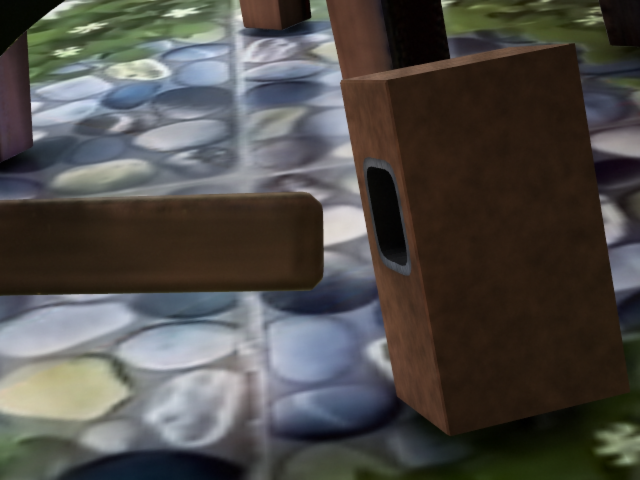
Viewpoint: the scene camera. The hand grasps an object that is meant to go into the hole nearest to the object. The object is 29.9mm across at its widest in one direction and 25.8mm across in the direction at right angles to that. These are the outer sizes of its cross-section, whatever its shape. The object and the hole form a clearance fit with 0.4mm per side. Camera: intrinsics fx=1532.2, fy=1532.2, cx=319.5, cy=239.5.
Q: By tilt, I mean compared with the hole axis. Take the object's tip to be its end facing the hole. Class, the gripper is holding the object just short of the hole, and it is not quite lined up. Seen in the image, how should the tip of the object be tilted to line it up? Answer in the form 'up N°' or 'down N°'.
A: up 11.2°
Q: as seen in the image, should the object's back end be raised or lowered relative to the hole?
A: it should be lowered.
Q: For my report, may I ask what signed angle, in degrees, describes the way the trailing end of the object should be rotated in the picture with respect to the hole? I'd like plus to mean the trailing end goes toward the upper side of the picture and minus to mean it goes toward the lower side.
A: -11.2°
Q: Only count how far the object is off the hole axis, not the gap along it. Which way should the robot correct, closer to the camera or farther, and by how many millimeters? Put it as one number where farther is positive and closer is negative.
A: +2.3 mm
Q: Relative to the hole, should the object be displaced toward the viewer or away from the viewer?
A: Away from the viewer
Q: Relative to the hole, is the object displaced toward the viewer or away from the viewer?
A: Toward the viewer
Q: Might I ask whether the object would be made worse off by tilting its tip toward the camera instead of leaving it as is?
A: Yes
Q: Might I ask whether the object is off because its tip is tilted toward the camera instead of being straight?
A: Yes
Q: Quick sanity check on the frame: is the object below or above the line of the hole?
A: Below
